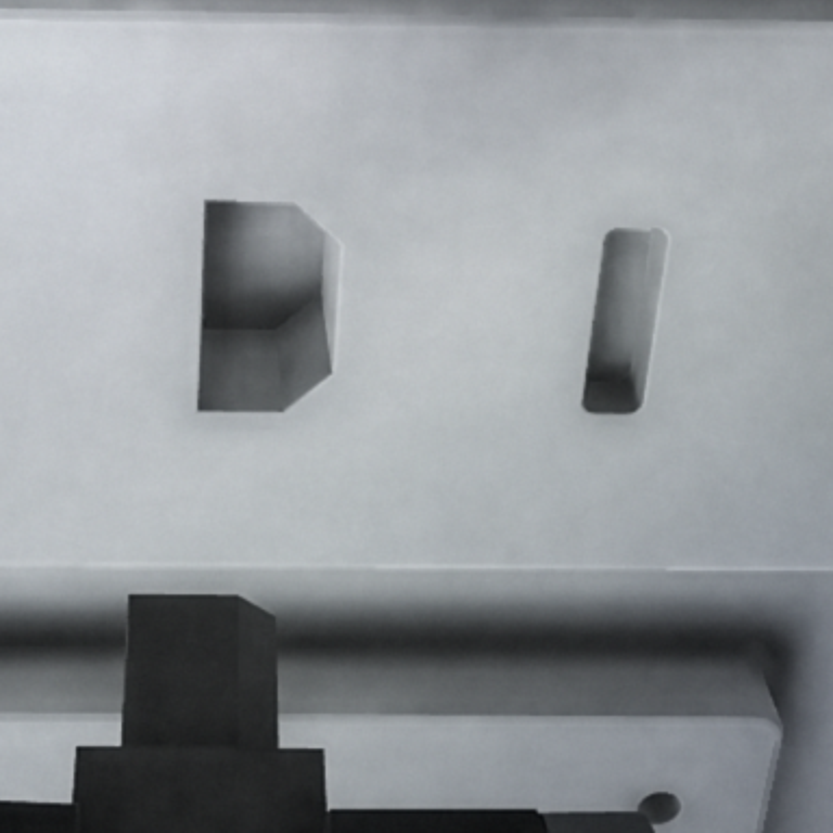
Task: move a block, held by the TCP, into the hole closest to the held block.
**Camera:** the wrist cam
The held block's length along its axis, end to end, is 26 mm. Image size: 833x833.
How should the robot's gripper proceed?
Tilt the block's rear end 2° to the right and 13° nearer to the camera, pivoting on its leading end. Move the block 5.5 mm to the right and 1.4 mm nearer to the camera. Then push it straight in.
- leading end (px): (202, 678)
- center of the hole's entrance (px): (267, 311)
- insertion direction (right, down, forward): [-0.02, -0.41, 0.91]
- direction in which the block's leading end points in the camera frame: [0.01, -0.61, 0.79]
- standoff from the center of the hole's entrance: 34.4 mm
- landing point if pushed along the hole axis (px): (194, 331)
